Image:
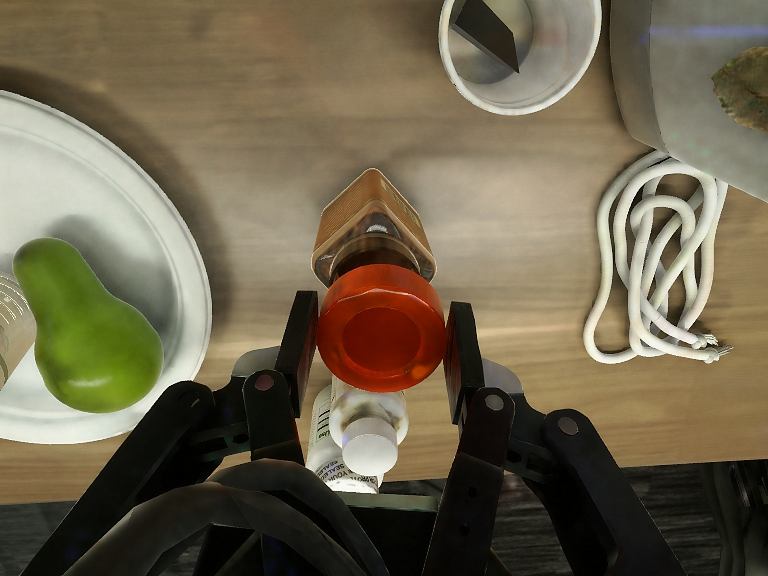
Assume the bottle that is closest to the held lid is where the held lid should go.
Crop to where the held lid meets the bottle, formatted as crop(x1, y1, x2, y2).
crop(270, 160, 490, 380)
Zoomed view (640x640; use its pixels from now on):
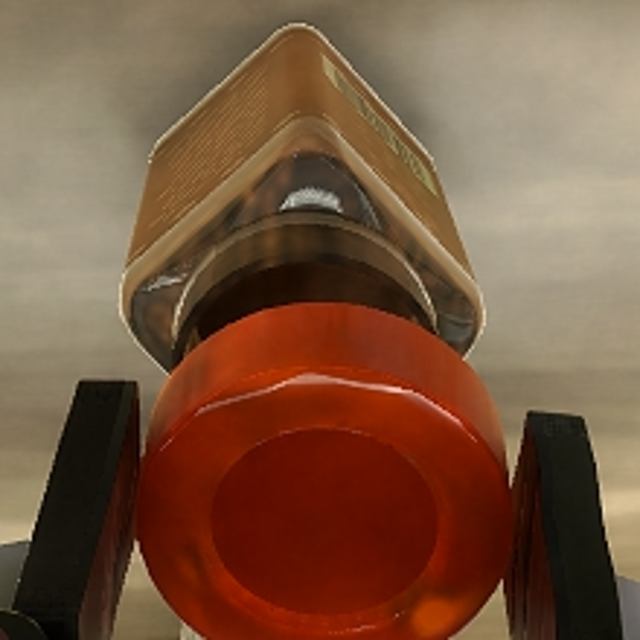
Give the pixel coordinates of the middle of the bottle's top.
[308, 381]
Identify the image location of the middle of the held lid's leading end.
[326, 462]
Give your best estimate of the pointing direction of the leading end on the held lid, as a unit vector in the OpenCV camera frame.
[0.01, -0.48, 0.87]
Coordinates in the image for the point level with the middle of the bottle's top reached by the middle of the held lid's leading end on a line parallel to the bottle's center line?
[320, 392]
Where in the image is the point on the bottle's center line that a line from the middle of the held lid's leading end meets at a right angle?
[313, 451]
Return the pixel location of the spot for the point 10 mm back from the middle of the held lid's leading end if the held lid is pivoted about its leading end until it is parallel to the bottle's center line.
[329, 504]
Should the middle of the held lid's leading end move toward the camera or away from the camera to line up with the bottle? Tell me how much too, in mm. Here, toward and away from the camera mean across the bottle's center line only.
1.7 mm toward
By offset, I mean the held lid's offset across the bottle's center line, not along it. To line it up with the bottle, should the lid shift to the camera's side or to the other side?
the camera's side
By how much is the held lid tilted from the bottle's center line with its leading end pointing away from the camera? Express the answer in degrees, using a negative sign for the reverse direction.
-3
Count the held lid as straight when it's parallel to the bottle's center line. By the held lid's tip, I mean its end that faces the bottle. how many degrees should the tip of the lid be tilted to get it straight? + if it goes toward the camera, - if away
-3°
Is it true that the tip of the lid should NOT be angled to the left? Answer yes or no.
no
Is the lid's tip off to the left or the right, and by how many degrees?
The right, 3°
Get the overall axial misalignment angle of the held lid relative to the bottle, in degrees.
5
